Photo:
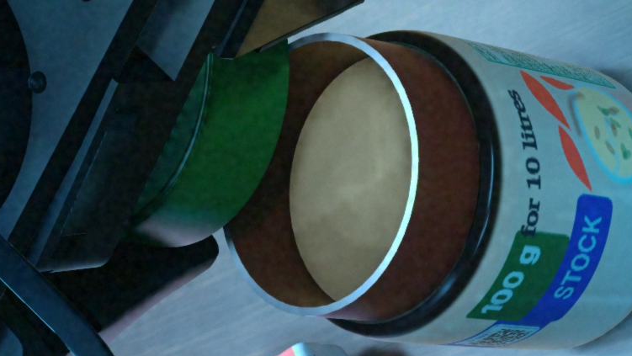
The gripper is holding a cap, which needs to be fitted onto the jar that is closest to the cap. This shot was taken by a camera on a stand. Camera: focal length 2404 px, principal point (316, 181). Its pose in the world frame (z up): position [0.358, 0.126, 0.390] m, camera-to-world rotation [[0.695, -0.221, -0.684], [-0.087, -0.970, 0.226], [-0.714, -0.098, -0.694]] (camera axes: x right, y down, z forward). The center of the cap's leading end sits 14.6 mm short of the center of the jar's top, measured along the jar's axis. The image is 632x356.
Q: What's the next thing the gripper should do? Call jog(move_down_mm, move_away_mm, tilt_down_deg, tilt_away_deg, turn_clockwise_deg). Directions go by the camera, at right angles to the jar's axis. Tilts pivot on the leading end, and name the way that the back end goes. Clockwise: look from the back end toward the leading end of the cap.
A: jog(13.2, -29.0, 0, 0, 0)
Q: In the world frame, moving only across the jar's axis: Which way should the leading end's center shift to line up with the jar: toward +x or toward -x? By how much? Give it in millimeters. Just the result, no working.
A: +x, 23 mm
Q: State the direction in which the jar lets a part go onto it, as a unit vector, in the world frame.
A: [0.00, 0.00, -1.00]
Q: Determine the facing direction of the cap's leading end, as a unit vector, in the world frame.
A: [0.01, 0.00, -1.00]
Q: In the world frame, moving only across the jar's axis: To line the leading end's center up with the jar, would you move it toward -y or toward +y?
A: -y
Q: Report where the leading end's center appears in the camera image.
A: (180, 89)
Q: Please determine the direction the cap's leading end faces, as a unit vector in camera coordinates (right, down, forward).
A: [0.72, 0.10, 0.69]
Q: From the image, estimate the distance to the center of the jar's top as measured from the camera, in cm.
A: 49.8 cm
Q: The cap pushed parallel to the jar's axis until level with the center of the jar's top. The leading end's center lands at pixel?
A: (231, 97)
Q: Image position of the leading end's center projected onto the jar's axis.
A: (262, 166)
